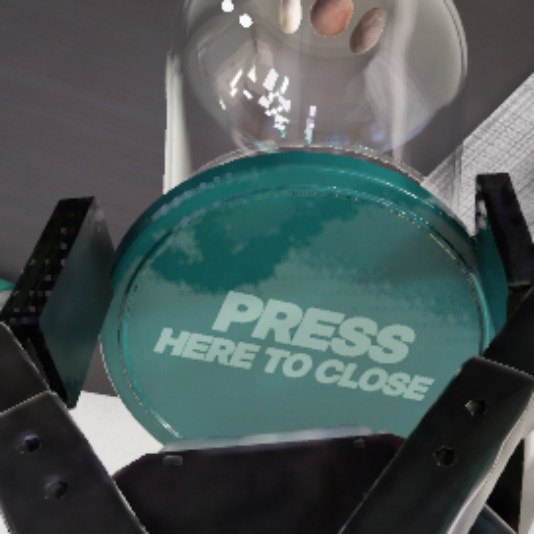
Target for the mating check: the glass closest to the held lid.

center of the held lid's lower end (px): [305, 327]
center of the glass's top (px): [313, 247]
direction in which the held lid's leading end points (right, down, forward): [-0.11, -0.45, 0.89]
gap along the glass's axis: 24 mm
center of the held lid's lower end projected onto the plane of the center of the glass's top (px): [311, 246]
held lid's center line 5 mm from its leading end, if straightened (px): [304, 346]
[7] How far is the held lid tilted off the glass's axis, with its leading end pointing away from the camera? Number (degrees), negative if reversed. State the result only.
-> 19
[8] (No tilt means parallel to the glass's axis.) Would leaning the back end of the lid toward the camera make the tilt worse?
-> Yes
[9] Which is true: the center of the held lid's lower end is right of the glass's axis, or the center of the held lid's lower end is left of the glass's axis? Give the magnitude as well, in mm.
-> 1 mm left
